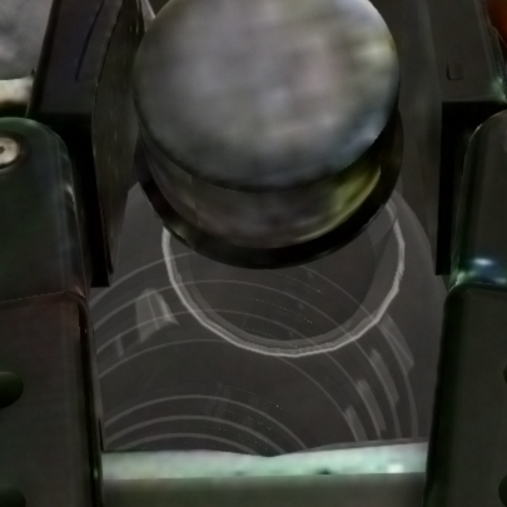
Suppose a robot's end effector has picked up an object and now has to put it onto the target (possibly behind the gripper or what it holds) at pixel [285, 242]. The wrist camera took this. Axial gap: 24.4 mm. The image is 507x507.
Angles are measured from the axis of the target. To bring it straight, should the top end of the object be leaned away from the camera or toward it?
Lean it 11 degrees away from the camera.
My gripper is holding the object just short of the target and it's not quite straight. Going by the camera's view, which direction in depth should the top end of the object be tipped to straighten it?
Away from the camera
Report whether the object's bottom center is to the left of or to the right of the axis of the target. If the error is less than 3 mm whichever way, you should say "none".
Left
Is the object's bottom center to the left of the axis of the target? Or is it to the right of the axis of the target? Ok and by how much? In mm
5 mm left
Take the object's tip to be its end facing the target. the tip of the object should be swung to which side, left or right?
left
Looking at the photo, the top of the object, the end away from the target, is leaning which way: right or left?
left
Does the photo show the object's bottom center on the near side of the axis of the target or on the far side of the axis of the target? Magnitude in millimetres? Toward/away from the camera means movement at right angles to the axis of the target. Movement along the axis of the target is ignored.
3 mm to the near side
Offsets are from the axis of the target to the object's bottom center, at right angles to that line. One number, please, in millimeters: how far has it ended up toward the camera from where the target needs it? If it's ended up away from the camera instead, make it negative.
+3 mm
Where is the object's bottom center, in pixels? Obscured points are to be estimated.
[269, 144]
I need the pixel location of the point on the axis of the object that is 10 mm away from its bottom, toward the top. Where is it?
[267, 103]
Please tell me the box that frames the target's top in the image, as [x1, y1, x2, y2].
[149, 132, 418, 370]
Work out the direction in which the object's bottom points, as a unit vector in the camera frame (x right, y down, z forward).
[-0.02, 0.59, 0.80]
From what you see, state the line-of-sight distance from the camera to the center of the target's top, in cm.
18.6 cm
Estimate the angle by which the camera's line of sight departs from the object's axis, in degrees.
28
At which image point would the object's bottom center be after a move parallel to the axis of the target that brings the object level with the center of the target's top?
[242, 253]
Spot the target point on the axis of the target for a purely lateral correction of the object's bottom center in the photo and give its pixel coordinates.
[316, 134]
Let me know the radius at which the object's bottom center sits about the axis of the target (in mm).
6
